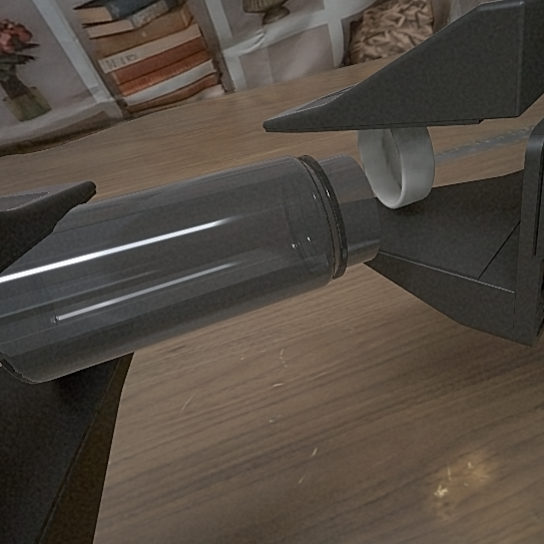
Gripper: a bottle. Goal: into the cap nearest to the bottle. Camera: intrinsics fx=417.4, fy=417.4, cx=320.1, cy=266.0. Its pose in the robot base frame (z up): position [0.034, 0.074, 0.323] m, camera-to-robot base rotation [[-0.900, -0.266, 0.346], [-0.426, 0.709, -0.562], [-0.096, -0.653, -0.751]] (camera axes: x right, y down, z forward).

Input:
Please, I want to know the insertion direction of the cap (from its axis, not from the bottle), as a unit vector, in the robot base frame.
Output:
[-0.69, -0.73, 0.01]

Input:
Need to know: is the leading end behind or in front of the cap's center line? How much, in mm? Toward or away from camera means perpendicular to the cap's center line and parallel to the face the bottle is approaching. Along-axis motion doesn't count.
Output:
in front, 23 mm

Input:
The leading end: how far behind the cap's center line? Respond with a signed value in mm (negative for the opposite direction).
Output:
-23

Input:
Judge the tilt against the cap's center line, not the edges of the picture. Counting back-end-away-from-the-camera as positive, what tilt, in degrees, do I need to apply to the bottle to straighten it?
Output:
6 degrees

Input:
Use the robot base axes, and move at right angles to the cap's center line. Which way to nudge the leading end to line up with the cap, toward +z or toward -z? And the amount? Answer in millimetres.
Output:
-z, 6 mm

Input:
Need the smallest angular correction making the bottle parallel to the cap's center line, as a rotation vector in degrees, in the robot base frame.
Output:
[-5, 4, -2]

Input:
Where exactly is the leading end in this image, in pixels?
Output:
[353, 208]

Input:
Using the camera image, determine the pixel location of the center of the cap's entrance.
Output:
[377, 158]

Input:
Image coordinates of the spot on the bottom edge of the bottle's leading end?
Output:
[367, 260]

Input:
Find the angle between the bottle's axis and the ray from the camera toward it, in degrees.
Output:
68°

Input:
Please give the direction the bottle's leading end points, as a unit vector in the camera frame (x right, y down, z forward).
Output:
[0.92, -0.30, 0.27]

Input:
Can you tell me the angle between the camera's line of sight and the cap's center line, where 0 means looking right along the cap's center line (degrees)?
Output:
69°

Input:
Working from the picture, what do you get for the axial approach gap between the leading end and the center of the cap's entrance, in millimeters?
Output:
20 mm

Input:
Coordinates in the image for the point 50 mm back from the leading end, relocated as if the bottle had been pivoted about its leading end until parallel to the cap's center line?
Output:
[177, 269]

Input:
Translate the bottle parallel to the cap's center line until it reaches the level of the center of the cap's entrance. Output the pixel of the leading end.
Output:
[417, 186]
